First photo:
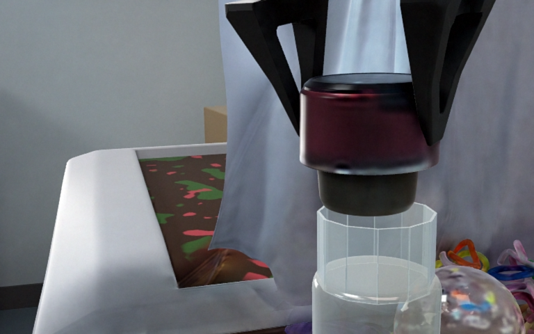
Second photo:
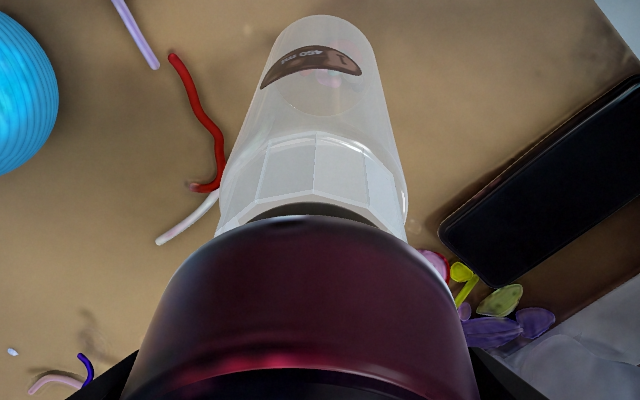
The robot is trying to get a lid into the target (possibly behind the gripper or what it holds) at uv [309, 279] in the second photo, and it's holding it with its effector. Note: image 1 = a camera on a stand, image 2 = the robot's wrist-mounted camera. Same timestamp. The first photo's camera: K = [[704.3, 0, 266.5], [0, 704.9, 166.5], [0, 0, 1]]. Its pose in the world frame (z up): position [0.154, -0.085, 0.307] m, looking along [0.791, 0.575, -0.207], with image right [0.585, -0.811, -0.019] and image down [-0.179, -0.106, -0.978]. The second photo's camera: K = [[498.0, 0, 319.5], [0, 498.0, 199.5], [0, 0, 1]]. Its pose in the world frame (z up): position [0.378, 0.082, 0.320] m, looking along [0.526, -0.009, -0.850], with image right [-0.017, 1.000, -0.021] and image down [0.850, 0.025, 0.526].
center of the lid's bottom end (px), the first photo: [366, 204]
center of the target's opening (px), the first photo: [376, 212]
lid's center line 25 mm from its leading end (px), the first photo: [367, 157]
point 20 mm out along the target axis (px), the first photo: [377, 174]
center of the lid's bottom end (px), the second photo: [312, 268]
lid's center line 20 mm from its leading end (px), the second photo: [309, 321]
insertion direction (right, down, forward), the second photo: [0.02, -0.53, 0.85]
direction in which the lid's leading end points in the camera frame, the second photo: [0.02, -0.52, 0.85]
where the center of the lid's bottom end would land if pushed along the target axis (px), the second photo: [313, 255]
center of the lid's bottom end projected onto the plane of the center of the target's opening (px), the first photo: [366, 215]
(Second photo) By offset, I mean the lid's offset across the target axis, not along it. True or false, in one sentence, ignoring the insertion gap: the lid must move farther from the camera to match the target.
True, it must move farther from the camera.
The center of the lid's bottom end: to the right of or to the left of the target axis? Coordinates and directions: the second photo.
right
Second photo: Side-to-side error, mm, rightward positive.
0.7 mm
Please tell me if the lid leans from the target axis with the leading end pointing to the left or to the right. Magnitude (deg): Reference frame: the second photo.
0°
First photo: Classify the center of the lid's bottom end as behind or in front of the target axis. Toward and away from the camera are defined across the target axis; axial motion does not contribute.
in front
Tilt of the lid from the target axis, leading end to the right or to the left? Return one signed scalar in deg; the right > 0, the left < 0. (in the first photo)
0
